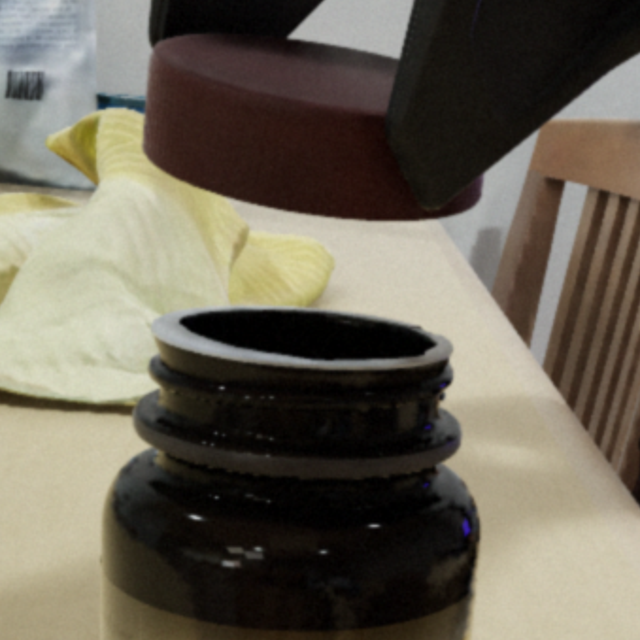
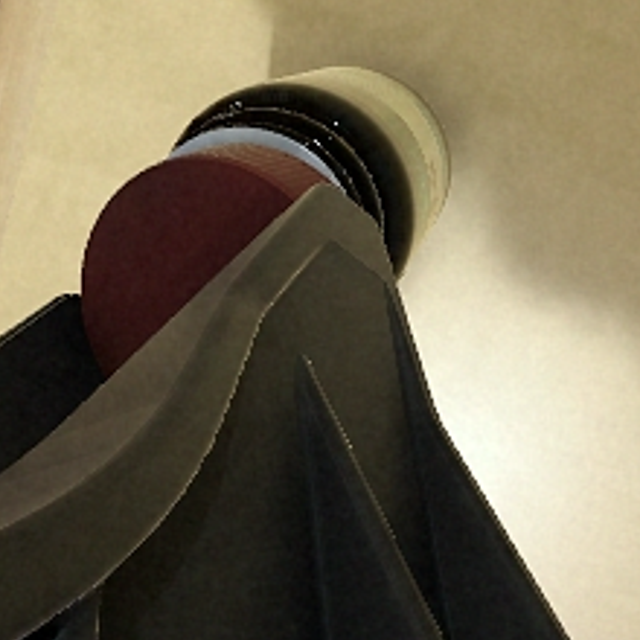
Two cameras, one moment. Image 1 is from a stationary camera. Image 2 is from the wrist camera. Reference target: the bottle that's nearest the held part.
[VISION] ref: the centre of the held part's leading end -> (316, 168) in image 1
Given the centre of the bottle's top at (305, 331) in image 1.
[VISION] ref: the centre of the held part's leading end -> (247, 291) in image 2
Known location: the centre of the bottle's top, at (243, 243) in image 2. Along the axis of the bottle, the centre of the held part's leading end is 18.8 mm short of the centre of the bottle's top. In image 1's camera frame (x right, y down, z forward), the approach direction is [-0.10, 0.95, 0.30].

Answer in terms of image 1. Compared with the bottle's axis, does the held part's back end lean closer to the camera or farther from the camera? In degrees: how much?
closer, 10°

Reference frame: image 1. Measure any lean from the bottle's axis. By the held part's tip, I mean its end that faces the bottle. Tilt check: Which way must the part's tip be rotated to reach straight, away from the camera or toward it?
The tip must be rotated 10° toward the camera.

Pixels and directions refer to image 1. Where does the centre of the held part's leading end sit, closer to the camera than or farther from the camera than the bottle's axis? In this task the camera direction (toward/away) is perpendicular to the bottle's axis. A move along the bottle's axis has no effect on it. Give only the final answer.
farther
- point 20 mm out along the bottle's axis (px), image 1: (313, 162)
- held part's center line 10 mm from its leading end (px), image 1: (324, 85)
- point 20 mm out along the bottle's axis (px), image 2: (200, 274)
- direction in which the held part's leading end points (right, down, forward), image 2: [0.45, -0.16, 0.88]
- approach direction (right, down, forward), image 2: [0.28, -0.18, 0.94]
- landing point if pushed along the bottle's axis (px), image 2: (282, 259)
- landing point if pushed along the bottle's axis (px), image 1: (308, 321)

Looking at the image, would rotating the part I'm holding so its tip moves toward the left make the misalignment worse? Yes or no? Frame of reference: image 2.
No

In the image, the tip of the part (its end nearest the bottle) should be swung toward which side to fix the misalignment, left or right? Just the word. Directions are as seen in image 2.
left
